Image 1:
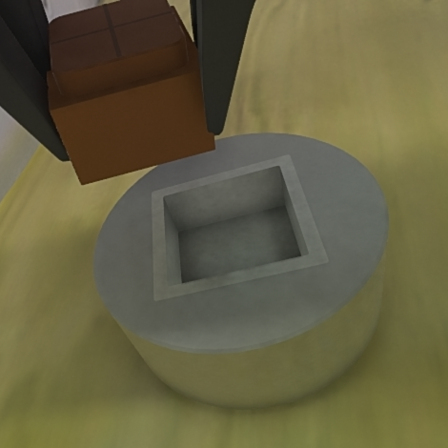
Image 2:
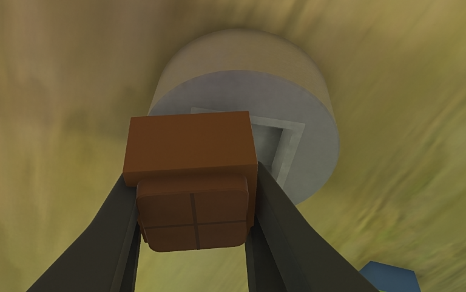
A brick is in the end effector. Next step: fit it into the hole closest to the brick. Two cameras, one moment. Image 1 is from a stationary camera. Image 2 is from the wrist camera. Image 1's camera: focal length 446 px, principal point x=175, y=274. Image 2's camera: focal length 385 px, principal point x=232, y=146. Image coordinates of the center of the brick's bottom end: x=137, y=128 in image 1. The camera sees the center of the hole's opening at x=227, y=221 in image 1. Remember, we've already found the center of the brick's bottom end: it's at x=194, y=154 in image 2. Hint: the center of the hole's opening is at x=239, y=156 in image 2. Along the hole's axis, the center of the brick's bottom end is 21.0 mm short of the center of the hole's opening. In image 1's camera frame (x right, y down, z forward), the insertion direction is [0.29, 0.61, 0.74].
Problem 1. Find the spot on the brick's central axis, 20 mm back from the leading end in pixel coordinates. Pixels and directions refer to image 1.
x=116, y=48

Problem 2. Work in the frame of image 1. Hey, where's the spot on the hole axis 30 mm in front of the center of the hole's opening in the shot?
x=197, y=117

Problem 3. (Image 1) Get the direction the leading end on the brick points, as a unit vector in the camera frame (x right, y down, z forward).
[0.16, 0.60, 0.79]

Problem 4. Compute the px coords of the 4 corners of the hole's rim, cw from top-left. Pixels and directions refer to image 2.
x=200, y=116, x=293, y=129, x=273, y=191, x=192, y=180

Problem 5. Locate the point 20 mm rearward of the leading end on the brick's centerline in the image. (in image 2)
x=195, y=210

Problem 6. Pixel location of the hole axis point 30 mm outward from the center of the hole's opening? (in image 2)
x=237, y=222

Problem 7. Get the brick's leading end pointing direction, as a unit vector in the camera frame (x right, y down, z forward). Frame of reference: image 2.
[-0.08, -0.72, 0.69]

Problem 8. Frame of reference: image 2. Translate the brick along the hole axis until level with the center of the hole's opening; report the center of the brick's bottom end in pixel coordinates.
x=201, y=111

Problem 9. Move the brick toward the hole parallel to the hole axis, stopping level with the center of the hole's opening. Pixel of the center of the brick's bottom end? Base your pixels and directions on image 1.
x=163, y=191

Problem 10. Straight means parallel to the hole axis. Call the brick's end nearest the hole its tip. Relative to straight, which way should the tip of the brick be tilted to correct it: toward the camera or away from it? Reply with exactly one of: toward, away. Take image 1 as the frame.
toward

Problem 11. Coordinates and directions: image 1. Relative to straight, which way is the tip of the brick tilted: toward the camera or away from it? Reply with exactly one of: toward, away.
away

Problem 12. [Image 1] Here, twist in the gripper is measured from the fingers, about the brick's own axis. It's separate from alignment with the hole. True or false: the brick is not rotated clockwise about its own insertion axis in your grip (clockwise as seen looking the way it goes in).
True

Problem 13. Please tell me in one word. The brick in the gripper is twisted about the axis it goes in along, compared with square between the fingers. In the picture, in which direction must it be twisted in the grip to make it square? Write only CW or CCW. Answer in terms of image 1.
CW

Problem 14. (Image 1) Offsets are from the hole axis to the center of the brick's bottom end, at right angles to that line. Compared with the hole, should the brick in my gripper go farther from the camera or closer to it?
It should go closer to the camera.

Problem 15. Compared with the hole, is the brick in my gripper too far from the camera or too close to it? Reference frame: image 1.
It's too far from the camera.

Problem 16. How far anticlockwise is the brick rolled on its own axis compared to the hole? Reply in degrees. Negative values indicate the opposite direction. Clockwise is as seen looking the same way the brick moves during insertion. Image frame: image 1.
8.7

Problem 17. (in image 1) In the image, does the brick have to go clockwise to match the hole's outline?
Yes.

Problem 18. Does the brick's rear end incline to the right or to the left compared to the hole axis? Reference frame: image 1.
right

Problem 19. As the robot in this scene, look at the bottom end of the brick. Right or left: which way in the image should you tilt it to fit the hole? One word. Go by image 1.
right

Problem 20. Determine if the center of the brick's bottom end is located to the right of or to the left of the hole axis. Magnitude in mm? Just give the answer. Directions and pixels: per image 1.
left, 13.2 mm

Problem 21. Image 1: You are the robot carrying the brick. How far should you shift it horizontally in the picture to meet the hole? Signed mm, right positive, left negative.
+13.2 mm

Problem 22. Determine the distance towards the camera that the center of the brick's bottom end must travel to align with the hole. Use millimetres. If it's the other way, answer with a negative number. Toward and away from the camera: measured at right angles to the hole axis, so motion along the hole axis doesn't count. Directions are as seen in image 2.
-19.2

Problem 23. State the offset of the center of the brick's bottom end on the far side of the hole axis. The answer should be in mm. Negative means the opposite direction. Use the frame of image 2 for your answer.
-19.2

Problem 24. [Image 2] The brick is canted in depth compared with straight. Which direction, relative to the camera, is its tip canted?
Toward the camera

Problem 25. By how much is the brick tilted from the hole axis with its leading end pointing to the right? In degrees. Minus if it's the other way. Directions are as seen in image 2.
-7.4

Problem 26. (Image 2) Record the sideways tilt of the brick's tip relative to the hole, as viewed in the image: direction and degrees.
Left, 7.4°
